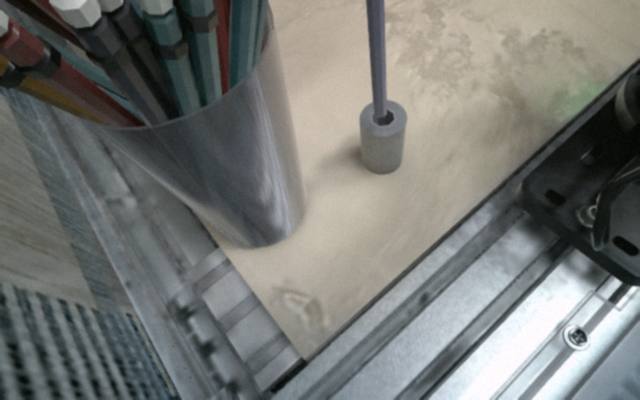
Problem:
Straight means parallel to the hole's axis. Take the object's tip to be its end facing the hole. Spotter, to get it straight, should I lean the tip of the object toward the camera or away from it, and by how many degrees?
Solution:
Away from the camera, 3°
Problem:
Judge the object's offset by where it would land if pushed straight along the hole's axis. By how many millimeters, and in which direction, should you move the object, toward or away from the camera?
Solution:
11 mm away from the camera
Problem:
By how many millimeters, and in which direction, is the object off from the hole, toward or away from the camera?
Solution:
11 mm toward the camera
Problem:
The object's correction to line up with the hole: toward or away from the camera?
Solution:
Away
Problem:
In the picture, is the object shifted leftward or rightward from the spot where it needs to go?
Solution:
It's shifted leftward.
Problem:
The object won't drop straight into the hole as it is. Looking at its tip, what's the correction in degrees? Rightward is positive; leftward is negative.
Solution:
-3°
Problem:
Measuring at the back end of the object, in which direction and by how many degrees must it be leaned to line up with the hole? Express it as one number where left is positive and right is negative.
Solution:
-3°
